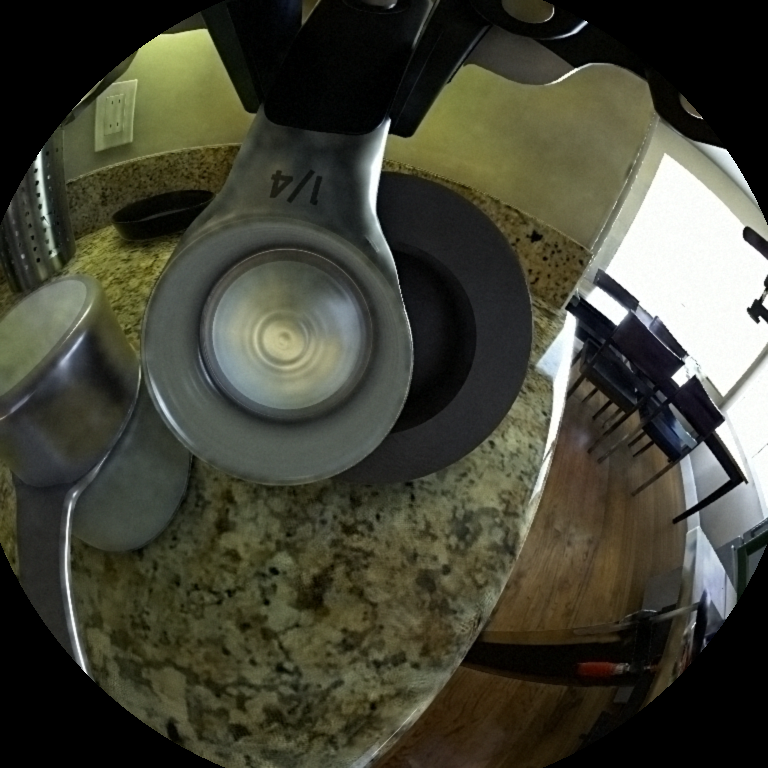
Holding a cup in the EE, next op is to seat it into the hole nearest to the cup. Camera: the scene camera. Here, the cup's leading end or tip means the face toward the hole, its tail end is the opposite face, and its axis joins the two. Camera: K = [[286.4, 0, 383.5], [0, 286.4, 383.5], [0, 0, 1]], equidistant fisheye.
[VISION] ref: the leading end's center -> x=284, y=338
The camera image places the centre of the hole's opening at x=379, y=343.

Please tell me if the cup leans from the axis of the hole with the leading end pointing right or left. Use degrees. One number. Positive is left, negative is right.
5
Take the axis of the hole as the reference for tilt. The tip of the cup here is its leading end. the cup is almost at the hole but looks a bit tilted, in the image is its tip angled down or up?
its tip is angled up.
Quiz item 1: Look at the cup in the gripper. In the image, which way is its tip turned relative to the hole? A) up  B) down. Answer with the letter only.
A
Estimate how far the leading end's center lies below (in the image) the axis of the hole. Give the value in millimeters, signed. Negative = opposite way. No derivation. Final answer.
-4
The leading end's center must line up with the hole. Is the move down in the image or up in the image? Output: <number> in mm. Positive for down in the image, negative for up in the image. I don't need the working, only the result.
4
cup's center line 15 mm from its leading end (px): x=273, y=355
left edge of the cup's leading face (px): x=199, y=346
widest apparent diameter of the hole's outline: 199 px
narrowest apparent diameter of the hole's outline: 193 px
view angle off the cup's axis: 17°
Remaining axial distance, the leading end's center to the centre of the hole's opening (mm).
Can't tell exactly when looking along the axis: about 3 to 14 mm. A side view would settle it.
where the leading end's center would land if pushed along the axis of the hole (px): x=290, y=334
